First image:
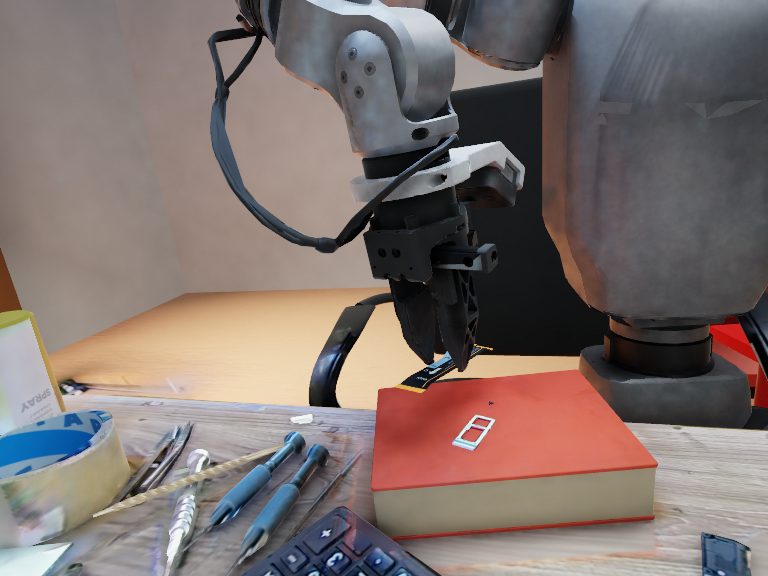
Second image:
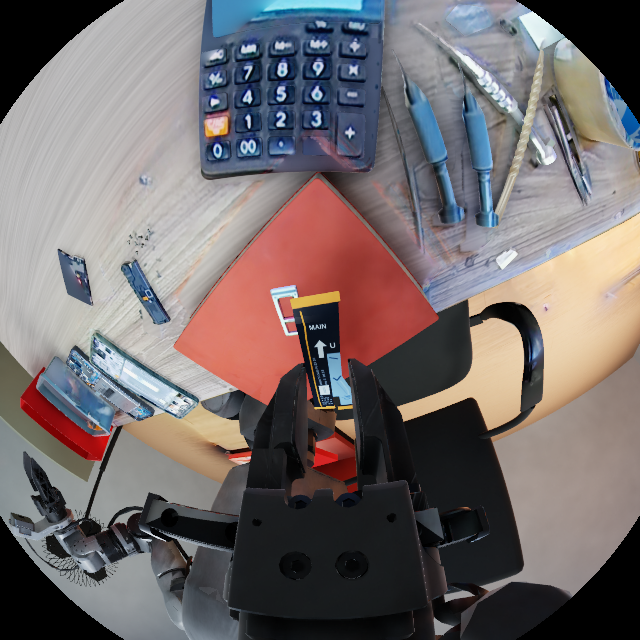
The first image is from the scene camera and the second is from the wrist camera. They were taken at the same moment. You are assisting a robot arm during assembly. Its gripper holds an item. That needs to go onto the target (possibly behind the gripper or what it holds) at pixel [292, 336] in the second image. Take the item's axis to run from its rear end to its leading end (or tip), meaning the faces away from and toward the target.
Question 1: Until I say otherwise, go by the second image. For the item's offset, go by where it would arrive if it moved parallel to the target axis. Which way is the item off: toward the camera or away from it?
Toward the camera, 17.3 mm.

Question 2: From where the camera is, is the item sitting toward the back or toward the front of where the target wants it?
front

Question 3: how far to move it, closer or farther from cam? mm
farther, 17.3 mm

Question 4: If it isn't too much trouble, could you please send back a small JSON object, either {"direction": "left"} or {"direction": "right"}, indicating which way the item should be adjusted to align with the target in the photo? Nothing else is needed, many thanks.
{"direction": "left"}

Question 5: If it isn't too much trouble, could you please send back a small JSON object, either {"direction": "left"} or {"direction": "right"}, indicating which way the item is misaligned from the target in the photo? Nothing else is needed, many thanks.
{"direction": "right"}

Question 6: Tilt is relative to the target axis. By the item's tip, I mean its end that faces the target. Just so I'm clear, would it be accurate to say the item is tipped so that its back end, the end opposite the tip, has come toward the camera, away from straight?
No

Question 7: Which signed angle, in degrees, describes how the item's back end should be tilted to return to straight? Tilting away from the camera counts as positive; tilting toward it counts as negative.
-5°

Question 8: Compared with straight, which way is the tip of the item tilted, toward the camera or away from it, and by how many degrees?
Toward the camera, 5°
